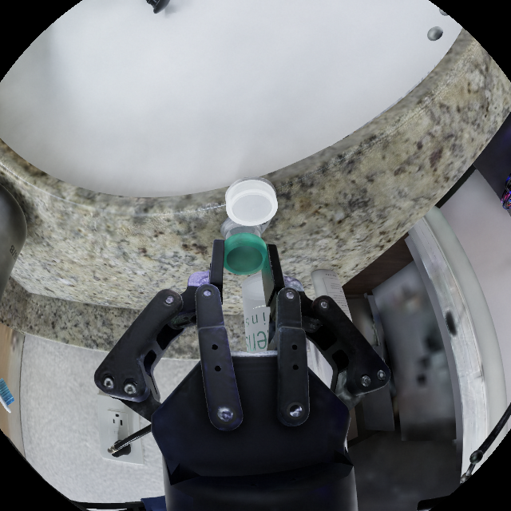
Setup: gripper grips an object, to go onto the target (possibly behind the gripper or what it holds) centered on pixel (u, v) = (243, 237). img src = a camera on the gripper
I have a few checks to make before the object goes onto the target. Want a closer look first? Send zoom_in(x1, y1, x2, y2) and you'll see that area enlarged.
zoom_in(200, 190, 300, 290)
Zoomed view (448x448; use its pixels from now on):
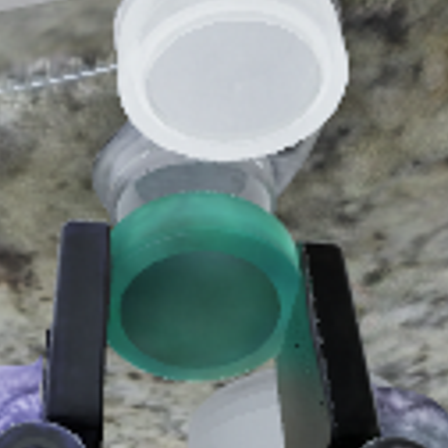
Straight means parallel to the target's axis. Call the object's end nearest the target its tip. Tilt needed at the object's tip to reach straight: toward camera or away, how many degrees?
Toward, 15°
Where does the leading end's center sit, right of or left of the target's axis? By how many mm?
0 mm
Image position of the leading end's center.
[197, 271]
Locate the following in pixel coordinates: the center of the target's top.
[193, 213]
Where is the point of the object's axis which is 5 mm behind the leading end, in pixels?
[199, 294]
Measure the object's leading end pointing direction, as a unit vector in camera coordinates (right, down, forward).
[-0.08, -0.68, 0.73]
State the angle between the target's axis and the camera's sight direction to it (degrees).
52 deg
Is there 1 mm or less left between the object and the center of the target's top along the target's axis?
no
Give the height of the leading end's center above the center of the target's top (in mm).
11 mm
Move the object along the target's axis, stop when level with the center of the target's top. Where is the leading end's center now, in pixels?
[193, 213]
